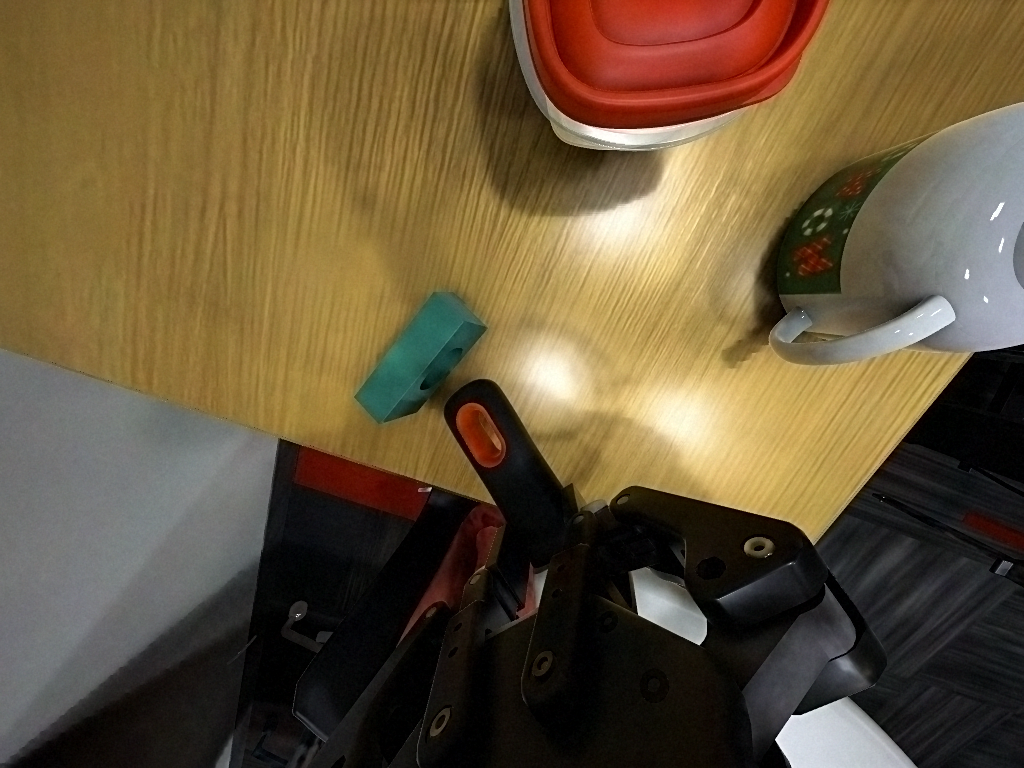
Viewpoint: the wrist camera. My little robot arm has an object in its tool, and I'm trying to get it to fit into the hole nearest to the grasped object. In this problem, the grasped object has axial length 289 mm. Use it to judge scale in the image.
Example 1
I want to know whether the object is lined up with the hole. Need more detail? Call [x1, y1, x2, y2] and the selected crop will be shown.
[310, 290, 620, 600]
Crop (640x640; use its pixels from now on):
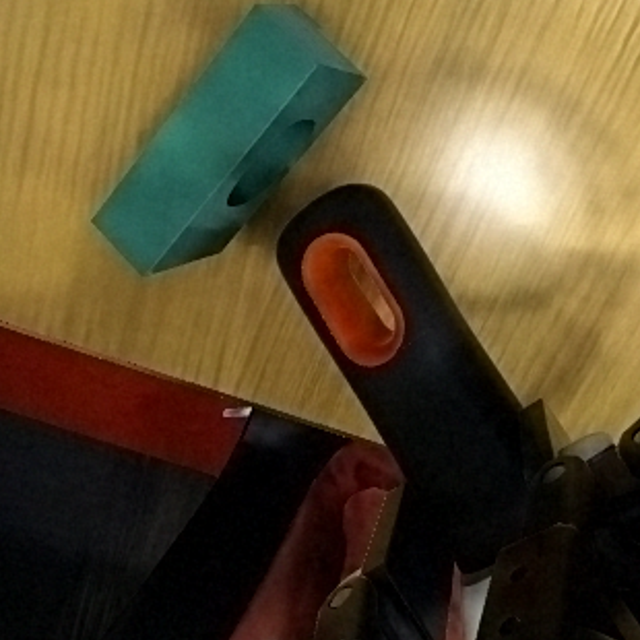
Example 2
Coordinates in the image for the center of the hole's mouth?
(271, 163)
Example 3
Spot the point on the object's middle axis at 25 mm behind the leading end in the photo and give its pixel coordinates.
(362, 277)
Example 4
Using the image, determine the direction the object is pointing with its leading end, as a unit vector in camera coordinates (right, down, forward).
[-0.56, -0.82, 0.14]
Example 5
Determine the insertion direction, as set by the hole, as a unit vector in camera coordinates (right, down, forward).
[-0.71, -0.69, 0.12]
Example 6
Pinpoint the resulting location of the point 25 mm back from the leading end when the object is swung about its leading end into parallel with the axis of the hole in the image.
(376, 265)
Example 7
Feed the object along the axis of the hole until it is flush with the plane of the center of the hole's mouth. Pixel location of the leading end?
(258, 146)
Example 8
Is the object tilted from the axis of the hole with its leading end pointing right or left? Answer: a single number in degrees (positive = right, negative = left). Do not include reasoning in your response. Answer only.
11
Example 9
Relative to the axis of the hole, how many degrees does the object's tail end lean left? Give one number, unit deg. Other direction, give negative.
11
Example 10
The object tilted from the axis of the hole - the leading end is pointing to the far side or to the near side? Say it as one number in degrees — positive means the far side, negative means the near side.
0
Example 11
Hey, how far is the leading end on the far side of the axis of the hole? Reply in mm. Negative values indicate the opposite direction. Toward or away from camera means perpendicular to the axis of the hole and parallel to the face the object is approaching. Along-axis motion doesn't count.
-19.6
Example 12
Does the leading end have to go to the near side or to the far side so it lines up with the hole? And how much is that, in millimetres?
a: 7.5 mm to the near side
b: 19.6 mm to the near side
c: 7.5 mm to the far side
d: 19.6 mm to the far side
d
